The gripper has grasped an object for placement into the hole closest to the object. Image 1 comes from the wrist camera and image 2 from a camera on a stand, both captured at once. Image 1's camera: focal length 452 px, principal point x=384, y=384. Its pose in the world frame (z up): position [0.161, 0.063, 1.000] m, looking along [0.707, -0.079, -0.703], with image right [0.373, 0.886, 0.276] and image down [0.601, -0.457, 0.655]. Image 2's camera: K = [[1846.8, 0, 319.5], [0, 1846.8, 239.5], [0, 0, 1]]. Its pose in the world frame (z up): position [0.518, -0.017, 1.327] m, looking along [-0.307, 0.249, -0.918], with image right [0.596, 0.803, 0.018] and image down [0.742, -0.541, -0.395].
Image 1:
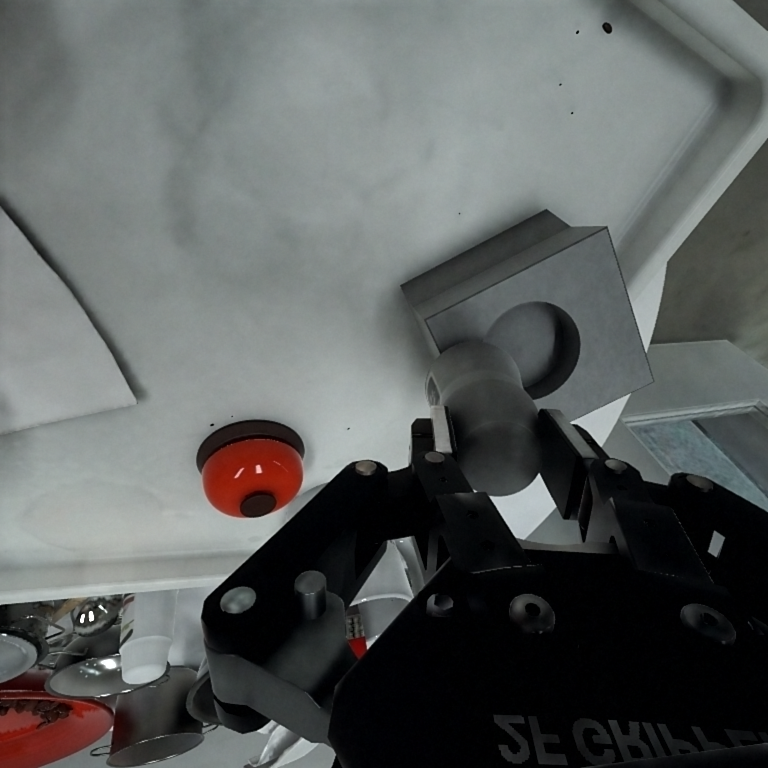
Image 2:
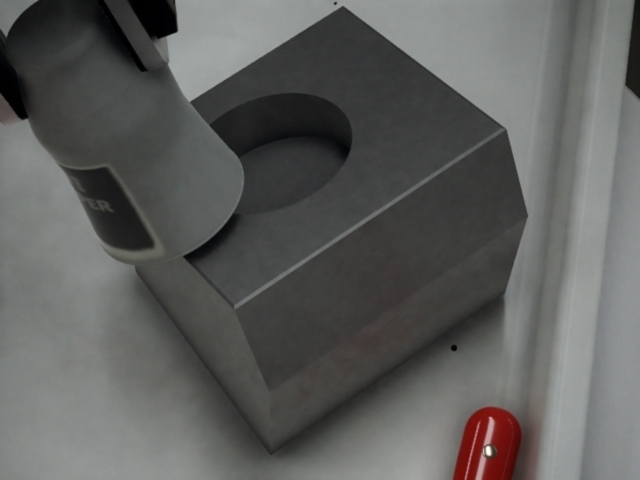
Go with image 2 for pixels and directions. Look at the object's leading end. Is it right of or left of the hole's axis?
left

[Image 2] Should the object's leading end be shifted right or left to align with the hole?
right

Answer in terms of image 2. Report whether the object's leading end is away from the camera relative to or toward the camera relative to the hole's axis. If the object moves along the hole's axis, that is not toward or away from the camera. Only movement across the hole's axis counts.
toward

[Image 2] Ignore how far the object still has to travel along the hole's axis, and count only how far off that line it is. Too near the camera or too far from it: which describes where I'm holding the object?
Too near the camera.

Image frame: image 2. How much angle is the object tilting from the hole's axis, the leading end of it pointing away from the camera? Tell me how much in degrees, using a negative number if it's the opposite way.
1
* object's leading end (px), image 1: x=472, y=387
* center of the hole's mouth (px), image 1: x=530, y=352
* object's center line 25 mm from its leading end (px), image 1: x=480, y=408
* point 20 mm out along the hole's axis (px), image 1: x=548, y=364
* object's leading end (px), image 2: x=169, y=201
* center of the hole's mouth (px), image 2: x=268, y=151
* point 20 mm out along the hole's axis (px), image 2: x=248, y=99
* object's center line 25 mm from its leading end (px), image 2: x=129, y=142
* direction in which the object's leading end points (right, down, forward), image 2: [0.37, 0.62, 0.69]
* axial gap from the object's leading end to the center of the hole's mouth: 5 mm
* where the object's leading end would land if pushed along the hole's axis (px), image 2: x=174, y=213
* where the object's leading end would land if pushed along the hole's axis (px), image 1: x=470, y=383
